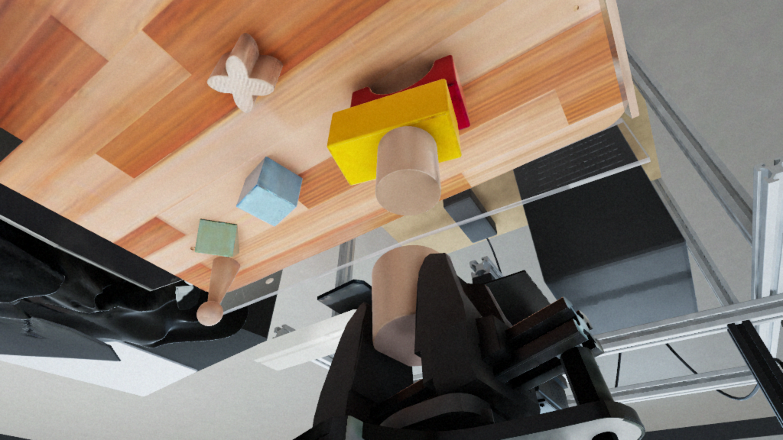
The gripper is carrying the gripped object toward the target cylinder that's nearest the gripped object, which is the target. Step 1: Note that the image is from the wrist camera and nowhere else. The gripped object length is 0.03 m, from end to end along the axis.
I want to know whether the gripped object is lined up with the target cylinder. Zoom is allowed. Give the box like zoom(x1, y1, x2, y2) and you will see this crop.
zoom(340, 140, 550, 350)
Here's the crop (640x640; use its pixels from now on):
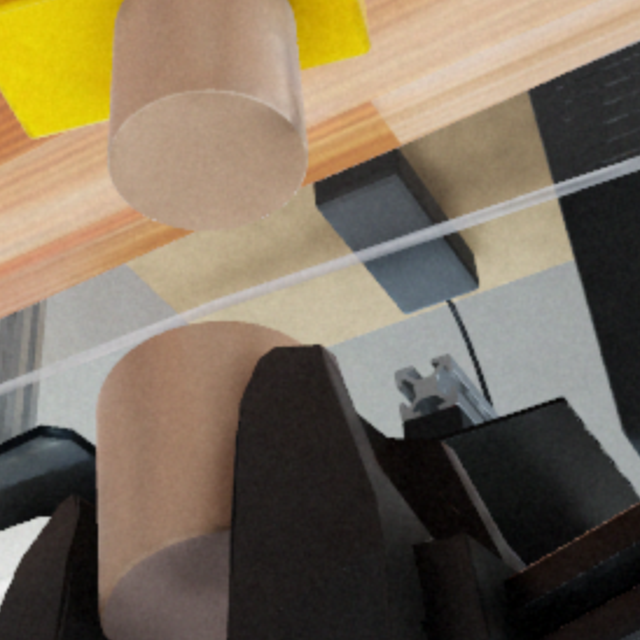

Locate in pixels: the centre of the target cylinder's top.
[207, 166]

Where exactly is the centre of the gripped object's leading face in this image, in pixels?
[213, 404]

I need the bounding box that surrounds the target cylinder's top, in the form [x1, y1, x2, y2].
[106, 90, 308, 232]

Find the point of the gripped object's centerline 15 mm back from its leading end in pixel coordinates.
[225, 500]

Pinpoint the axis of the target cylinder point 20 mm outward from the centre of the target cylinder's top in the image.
[210, 274]

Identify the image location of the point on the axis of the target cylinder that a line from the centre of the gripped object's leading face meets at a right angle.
[212, 390]

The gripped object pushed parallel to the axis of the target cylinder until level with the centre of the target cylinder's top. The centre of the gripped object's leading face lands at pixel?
[208, 181]

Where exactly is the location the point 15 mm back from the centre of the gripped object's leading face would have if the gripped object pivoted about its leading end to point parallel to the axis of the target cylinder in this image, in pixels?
[216, 513]

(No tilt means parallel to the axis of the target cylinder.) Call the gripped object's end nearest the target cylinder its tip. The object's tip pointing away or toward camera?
away

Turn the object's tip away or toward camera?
toward

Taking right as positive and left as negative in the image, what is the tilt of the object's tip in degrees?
-4°

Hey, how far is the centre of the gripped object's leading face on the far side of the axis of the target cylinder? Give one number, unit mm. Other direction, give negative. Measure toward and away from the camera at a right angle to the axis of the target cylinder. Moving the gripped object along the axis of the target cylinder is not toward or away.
3.1

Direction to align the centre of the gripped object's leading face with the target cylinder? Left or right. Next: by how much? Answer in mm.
Left, 0.1 mm
